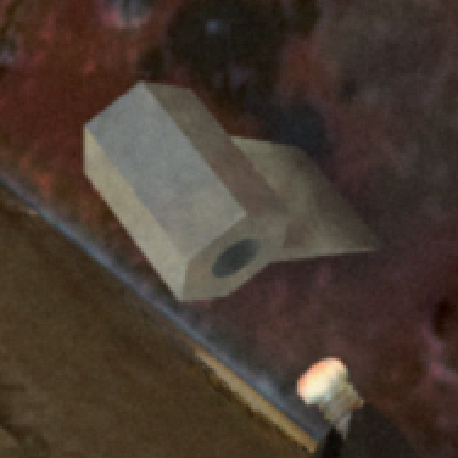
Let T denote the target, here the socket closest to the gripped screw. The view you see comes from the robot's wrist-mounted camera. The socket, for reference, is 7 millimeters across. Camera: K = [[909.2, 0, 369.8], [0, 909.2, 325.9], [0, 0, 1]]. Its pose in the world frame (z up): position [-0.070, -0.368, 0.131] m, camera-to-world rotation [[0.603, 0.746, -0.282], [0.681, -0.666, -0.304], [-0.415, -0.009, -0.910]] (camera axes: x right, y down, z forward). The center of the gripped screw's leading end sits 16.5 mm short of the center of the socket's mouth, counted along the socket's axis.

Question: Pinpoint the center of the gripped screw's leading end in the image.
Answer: (312, 368)
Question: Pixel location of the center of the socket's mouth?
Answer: (236, 258)
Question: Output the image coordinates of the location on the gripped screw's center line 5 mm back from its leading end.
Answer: (338, 401)
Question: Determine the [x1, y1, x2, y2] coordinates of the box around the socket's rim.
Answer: [212, 237, 260, 277]
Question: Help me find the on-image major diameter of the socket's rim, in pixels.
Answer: 57 px
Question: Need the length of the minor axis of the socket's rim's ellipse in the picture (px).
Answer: 24 px
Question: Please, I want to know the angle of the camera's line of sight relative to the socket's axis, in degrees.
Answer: 65 degrees
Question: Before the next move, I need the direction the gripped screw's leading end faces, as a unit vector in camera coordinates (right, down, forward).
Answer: [-0.62, -0.77, 0.17]
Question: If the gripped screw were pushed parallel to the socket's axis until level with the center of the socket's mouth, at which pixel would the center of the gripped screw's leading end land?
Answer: (236, 269)
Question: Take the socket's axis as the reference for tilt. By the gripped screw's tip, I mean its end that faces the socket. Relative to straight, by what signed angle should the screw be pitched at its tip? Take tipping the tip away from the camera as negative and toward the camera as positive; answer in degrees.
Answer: -7°
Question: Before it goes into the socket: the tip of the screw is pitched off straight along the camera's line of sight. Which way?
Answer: Toward the lens
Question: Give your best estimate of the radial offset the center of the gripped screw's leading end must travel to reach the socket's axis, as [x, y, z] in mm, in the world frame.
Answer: [0.0, 1.9, 2.2]
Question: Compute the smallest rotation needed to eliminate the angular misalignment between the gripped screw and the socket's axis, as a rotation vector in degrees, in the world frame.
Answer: [0, -6, 2]
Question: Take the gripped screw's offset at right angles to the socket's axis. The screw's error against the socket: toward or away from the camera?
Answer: Away
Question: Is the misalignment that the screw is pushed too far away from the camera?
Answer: Yes
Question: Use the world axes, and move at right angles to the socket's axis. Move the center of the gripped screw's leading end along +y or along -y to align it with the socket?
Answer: +y
